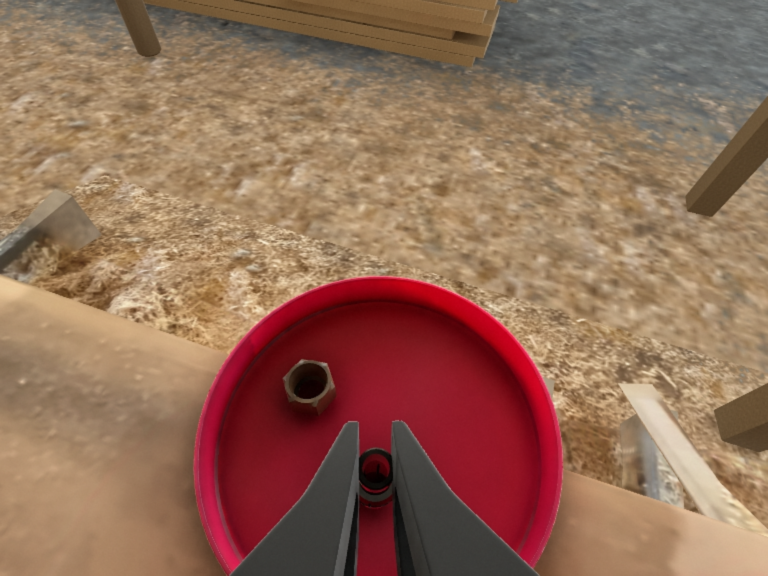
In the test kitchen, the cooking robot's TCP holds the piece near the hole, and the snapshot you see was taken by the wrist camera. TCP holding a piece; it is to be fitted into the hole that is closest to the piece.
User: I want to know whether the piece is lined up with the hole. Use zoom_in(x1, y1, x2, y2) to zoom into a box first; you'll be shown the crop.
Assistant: zoom_in(330, 430, 430, 530)
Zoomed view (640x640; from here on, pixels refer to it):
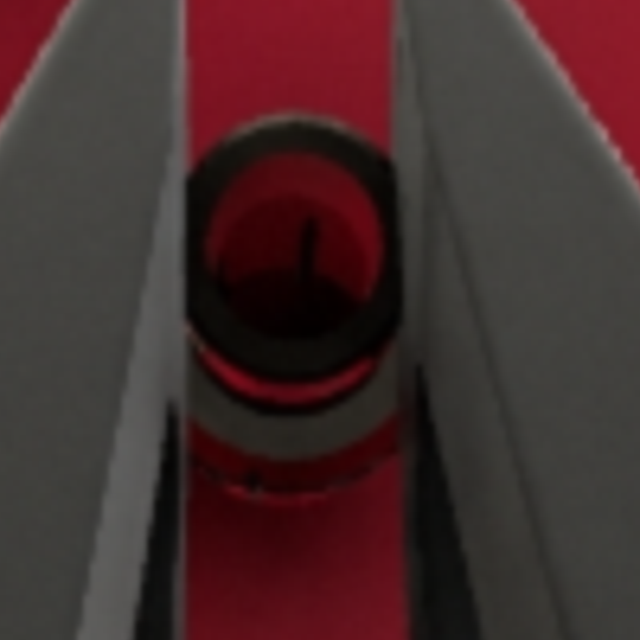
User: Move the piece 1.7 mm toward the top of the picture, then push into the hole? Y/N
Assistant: No. Swing the piece's back end 7° toward the top of the picture, pivoting on its bottom. Then make that move, and slide it straight in.
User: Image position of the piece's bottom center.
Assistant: (291, 277)
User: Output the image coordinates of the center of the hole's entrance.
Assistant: (290, 299)
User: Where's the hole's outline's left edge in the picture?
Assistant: (181, 298)
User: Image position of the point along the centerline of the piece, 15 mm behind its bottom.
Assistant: (294, 245)
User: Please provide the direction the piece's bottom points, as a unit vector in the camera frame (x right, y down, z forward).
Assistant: [-0.02, 0.47, 0.88]
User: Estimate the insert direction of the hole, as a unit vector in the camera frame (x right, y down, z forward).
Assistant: [-0.03, 0.57, 0.82]
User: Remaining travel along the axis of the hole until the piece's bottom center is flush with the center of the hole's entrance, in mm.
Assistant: Unclear from nearly end-on: probably 7 to 22 mm. A side view would settle it.
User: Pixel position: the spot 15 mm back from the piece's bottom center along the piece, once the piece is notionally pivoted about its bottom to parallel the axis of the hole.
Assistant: (297, 194)
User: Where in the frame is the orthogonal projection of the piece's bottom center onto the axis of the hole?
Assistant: (295, 235)
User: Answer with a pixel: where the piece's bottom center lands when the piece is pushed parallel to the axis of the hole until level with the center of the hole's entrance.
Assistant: (287, 338)
